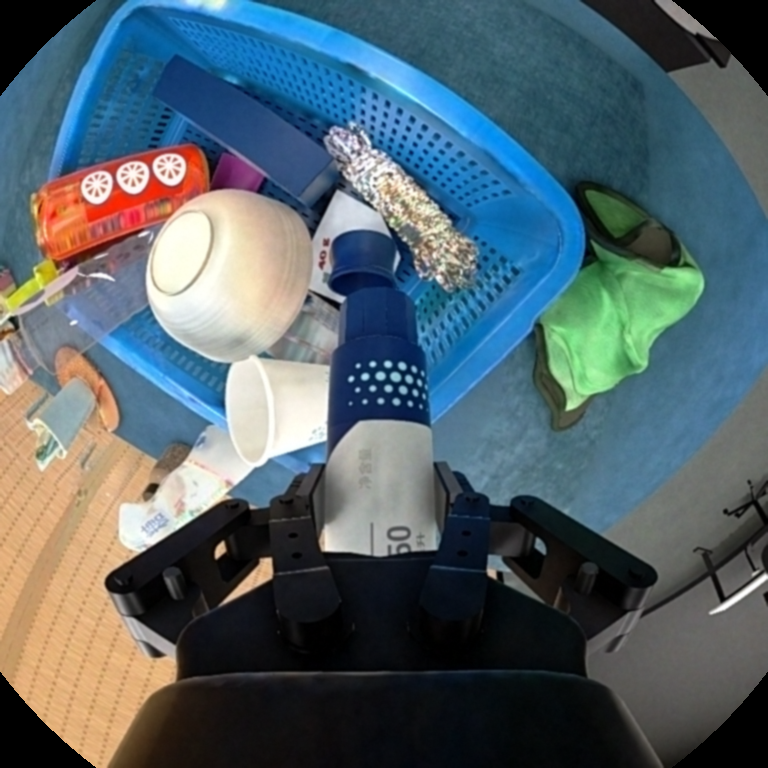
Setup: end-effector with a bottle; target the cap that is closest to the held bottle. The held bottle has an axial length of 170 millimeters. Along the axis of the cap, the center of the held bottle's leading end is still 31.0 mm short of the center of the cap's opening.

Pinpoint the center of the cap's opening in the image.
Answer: [362, 286]
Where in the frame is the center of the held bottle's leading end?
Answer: [378, 309]
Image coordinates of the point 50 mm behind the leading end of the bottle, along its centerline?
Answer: [378, 395]
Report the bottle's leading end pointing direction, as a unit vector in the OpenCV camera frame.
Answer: [-0.01, -0.93, 0.37]
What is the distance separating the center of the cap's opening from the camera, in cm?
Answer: 22.9 cm
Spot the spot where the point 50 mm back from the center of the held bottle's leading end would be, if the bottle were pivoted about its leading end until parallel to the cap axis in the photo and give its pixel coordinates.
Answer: [376, 400]
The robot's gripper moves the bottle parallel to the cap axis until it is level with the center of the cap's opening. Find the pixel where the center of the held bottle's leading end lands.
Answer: [379, 260]
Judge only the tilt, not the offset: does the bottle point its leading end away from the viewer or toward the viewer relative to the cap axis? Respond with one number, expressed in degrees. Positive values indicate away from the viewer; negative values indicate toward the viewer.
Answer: +14
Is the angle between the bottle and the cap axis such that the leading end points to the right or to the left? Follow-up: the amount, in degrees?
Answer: Left, 1°
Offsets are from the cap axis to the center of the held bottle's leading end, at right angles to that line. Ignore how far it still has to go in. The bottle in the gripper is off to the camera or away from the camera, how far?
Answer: To the camera, 36.8 mm.
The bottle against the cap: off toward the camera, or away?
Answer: toward the camera
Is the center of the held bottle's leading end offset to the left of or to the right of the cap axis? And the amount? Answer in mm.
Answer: Right, 10.3 mm
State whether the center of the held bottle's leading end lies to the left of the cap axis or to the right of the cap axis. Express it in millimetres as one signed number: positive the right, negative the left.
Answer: +10.3
